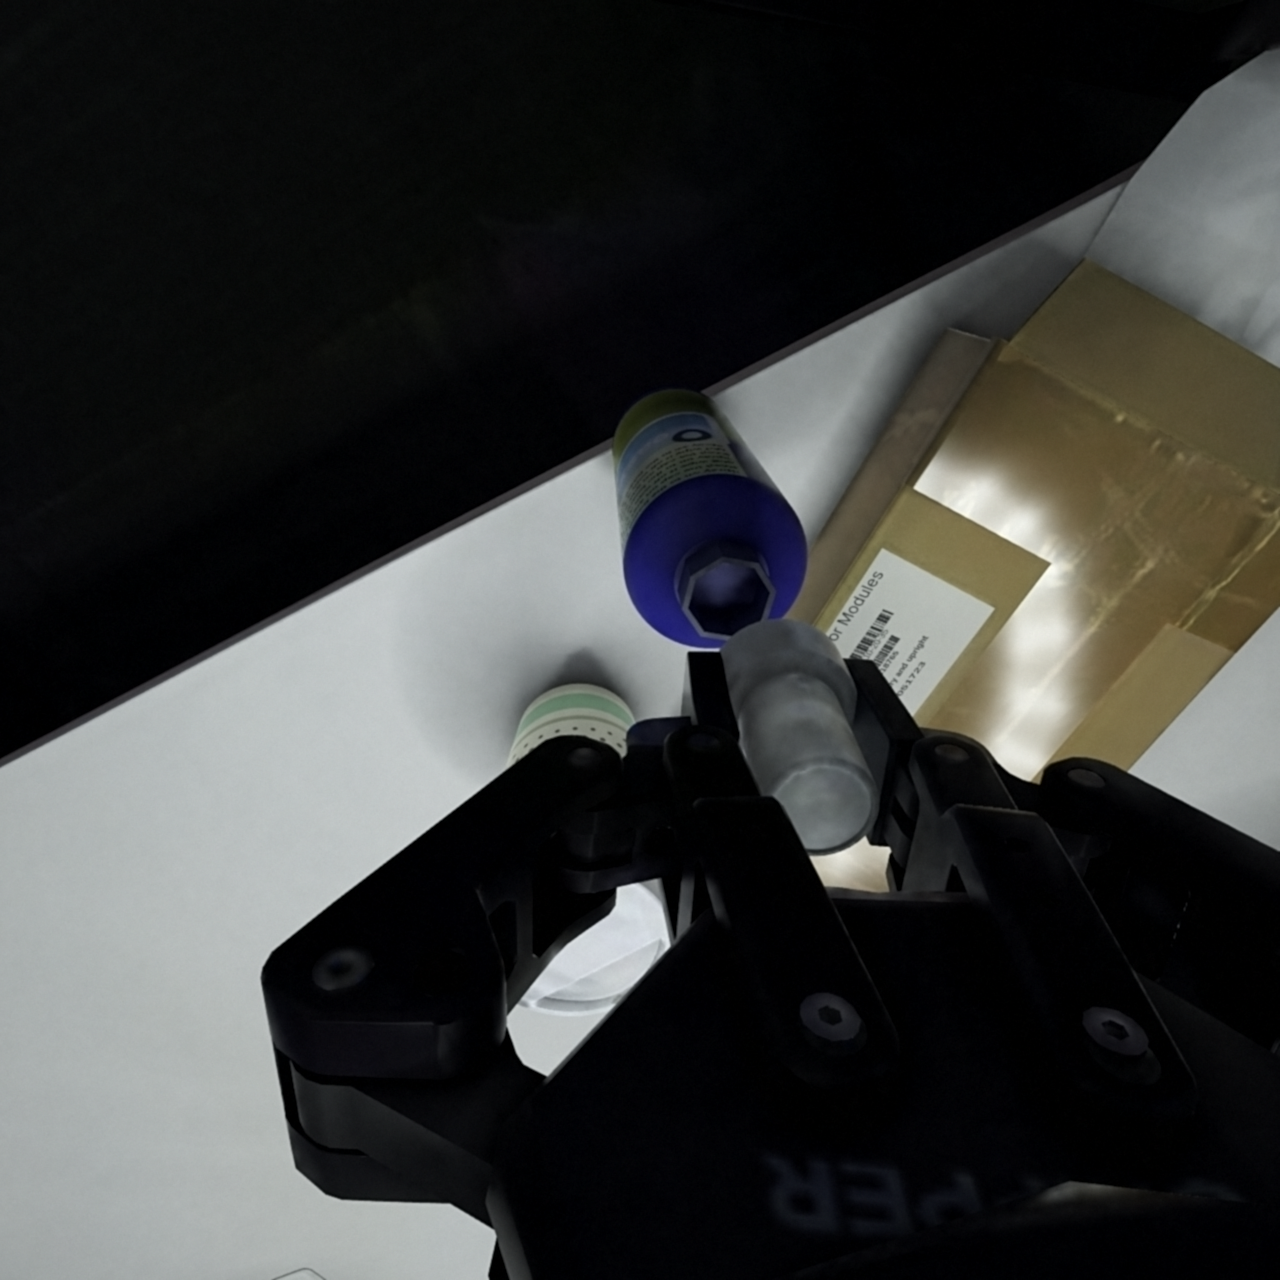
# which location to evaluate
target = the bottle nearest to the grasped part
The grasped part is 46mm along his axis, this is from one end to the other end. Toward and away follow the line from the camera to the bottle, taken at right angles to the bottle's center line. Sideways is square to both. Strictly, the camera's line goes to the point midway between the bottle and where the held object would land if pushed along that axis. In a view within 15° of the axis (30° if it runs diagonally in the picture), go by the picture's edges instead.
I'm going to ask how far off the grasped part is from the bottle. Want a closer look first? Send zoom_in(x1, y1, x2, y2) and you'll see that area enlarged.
zoom_in(580, 490, 1020, 930)
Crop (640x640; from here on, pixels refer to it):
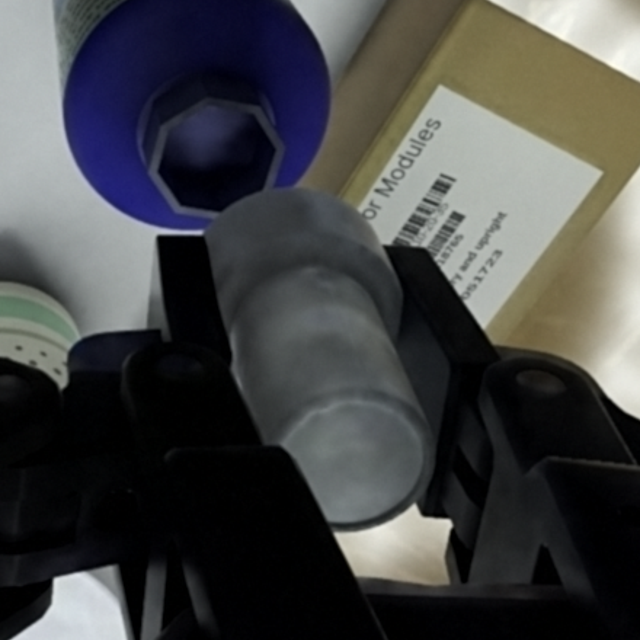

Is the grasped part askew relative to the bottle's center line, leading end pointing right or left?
Right

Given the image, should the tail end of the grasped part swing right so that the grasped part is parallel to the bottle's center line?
Yes

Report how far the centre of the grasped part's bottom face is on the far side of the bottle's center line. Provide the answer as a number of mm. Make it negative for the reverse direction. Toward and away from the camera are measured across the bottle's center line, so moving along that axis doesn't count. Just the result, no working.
4.9

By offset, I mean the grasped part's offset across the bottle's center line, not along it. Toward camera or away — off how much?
4.9 mm away from the camera.

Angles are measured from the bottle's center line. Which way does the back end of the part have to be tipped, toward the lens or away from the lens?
Away from the lens

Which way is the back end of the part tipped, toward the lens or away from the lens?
Toward the lens

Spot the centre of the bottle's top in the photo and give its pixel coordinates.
x=216, y=161

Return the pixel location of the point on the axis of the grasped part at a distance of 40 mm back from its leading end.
x=341, y=436

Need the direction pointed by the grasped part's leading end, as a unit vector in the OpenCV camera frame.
[-0.01, -0.41, 0.91]

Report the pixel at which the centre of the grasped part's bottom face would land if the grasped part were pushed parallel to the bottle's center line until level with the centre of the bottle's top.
x=243, y=177

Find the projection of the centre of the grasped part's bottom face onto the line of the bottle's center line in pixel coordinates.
x=254, y=258
